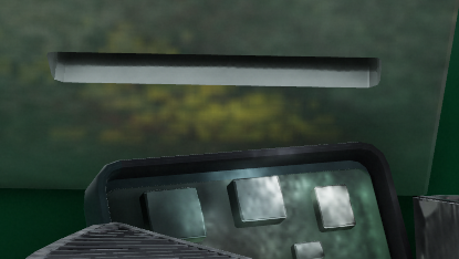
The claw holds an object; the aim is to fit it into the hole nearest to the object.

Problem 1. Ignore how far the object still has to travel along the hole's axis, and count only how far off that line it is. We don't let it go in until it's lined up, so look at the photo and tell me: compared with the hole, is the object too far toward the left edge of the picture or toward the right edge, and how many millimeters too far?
Toward the right edge, 4 mm
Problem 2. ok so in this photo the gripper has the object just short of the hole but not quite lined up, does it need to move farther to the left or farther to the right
farther to the left
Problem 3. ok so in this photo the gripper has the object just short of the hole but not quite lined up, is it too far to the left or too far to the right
too far to the right
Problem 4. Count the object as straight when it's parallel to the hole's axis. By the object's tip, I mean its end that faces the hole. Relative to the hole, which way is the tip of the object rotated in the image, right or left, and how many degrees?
Left, 14.5 degrees
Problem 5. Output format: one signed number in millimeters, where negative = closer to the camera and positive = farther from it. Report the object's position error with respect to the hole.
10
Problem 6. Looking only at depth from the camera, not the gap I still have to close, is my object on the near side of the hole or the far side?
It's on the far side.
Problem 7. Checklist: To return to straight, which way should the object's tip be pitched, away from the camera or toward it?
The tip should be pitched 5.9° away from the camera.
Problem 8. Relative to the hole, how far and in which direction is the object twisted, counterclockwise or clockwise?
It's twisted 22.5° clockwise.
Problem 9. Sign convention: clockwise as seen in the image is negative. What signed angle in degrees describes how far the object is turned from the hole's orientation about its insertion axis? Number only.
-22.5
